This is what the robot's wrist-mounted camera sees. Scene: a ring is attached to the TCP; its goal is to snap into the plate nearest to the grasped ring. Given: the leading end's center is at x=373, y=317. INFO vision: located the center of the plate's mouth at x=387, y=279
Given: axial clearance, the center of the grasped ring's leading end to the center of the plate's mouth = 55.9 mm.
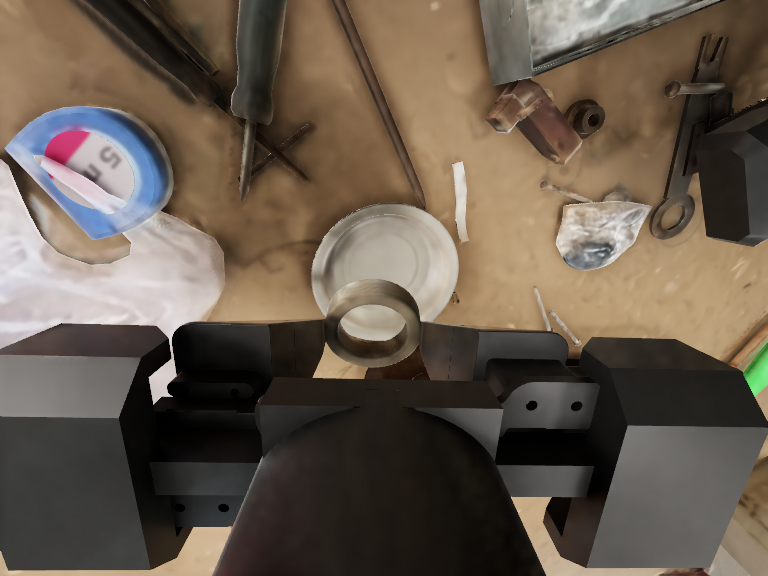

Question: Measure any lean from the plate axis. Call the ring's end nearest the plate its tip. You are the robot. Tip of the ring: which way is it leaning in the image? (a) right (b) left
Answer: a
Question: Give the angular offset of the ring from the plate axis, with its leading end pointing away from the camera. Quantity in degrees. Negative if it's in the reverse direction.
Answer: -4.0
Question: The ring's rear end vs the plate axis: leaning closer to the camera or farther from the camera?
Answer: farther
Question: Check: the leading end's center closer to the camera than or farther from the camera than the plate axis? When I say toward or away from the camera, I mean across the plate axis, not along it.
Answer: closer
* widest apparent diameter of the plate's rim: 140 px
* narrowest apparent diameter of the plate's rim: 124 px
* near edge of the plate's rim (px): x=364, y=214
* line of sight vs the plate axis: 27.1 degrees
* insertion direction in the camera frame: [-0.18, -0.44, 0.88]
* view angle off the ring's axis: 38.7 degrees
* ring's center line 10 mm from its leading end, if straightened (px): x=376, y=327
